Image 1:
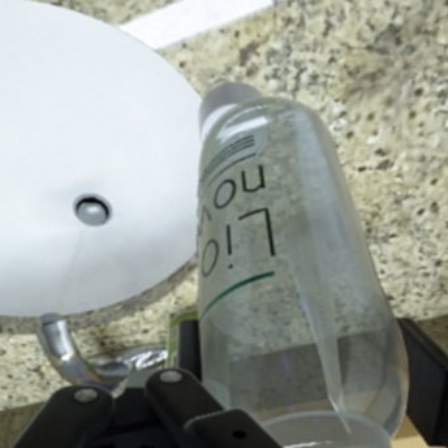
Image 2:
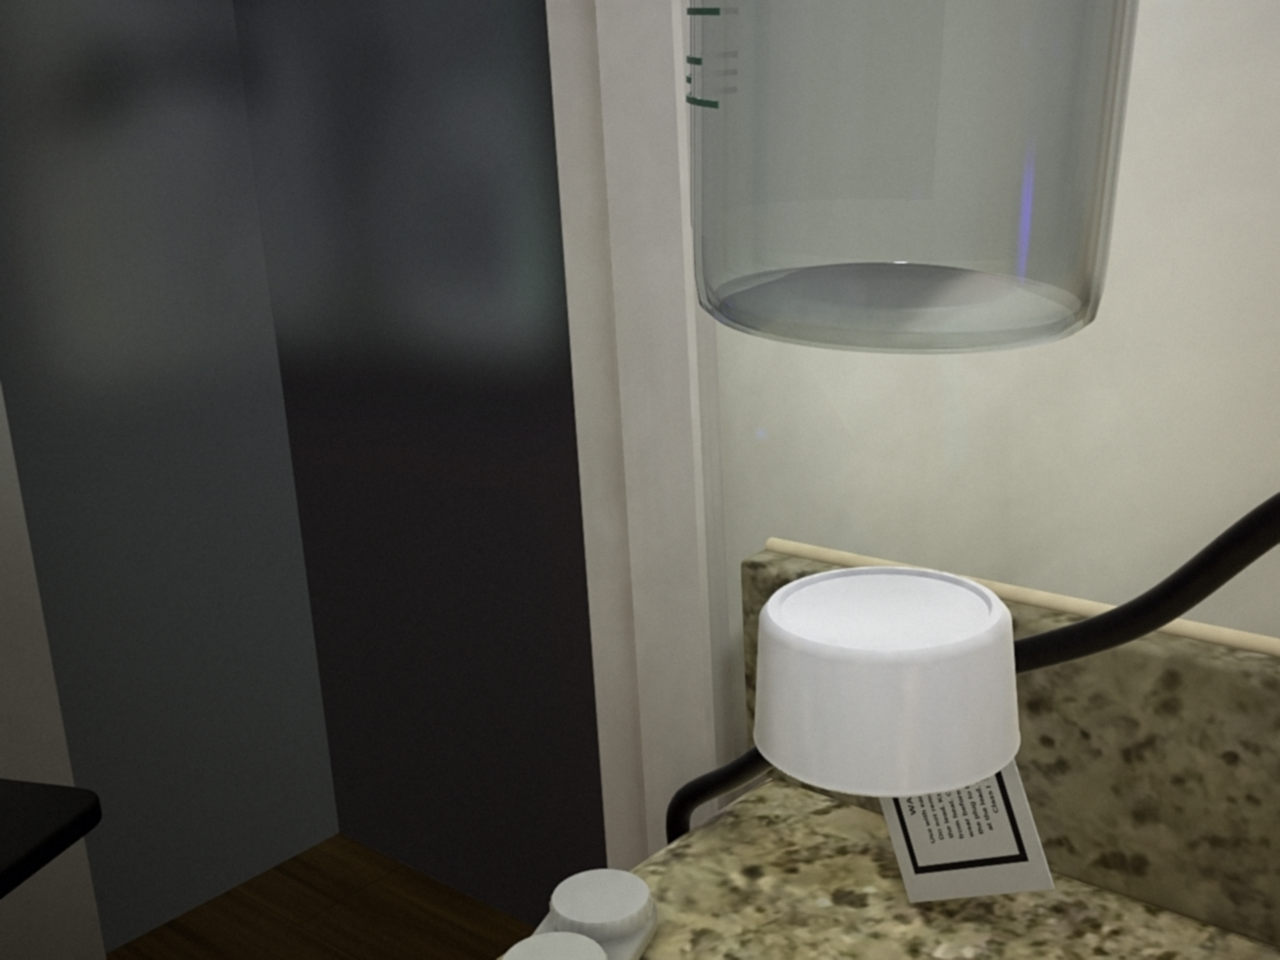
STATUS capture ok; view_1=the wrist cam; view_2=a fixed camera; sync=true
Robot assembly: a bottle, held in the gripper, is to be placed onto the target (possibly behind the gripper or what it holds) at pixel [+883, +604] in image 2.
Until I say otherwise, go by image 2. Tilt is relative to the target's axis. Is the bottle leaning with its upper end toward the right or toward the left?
Its upper end is leaning toward the right.
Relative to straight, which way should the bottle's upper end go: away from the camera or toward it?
Its upper end should go away from the camera.
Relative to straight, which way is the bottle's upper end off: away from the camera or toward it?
Its upper end is off toward the camera.
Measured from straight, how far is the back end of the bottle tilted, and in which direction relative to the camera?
2°, toward the camera
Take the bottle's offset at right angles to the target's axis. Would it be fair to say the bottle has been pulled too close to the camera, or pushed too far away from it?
pushed
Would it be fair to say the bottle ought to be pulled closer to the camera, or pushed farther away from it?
pulled
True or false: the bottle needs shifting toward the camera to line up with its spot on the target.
True
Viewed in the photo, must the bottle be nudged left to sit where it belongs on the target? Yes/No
Yes
